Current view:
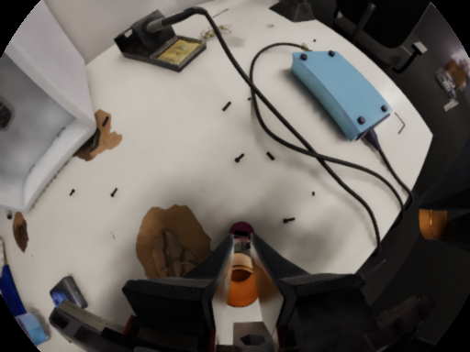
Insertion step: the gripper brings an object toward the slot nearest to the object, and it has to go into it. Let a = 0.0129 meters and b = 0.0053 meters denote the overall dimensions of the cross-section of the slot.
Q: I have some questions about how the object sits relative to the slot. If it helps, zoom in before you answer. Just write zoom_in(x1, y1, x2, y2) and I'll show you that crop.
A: zoom_in(170, 200, 270, 300)
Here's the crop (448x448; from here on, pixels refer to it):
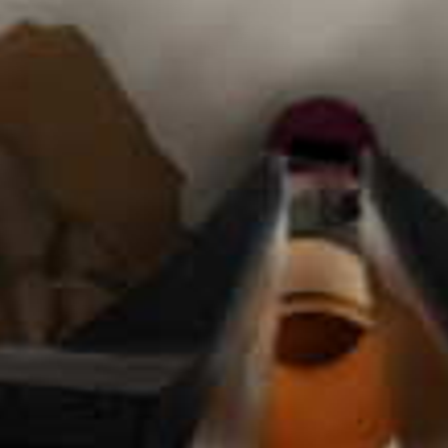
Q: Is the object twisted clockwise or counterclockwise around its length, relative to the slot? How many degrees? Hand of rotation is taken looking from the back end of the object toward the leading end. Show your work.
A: Across its leading end, its midline runs from (283, 187) to (346, 176)
Matched to the slot, that would run from (283, 177) to (346, 185)
So it's rolled about 18° counterclockwise
Final answer: counterclockwise, 18°
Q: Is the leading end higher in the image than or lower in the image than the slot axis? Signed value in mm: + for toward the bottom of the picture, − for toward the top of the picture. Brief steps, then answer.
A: Leading end at (315, 181), slot at (322, 153)
Gap along the axis ≈ 1.7 mm
Pushed straight in, it lands at (314, 180)
Its miss has a component of 27.2 px toward the bottom of the picture
Scale that way ≈ 5.03 px/mm
Offset = 27.2 / 5.03 = 5.4 mm
Final answer: 5.4
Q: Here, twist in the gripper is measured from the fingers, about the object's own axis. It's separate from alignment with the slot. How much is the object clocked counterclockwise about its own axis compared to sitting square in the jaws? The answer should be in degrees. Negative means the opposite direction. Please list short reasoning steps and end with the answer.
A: Across its leading end, its midline runs from (283, 187) to (346, 176)
Square in the fingers, that would run from (283, 182) to (346, 181)
So it's rolled about 9° counterclockwise
Final answer: 9
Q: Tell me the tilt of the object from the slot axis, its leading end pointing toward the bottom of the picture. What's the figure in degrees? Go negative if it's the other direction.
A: -1
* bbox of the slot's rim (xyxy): [287, 136, 356, 170]
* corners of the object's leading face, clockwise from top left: (281, 175), (344, 164), (348, 187), (285, 198)
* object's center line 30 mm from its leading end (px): (322, 203)
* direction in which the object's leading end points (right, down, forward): [-0.01, 0.24, 0.97]
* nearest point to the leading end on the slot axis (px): (322, 154)
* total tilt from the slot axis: 1°
